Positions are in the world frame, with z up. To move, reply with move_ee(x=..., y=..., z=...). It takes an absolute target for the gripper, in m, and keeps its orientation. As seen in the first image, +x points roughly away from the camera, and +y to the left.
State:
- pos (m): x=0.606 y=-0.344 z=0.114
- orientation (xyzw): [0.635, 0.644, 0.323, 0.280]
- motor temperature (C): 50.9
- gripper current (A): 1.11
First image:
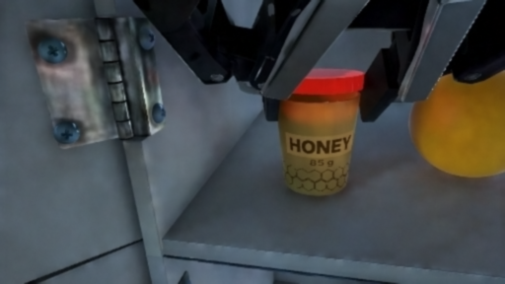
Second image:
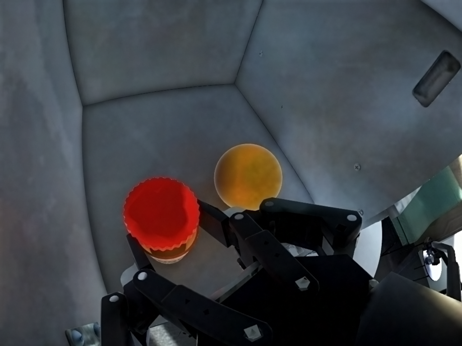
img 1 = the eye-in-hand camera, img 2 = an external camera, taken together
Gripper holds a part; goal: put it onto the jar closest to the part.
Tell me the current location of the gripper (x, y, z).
x=0.606 y=-0.344 z=0.114

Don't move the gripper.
move_ee(x=0.606, y=-0.344, z=0.114)
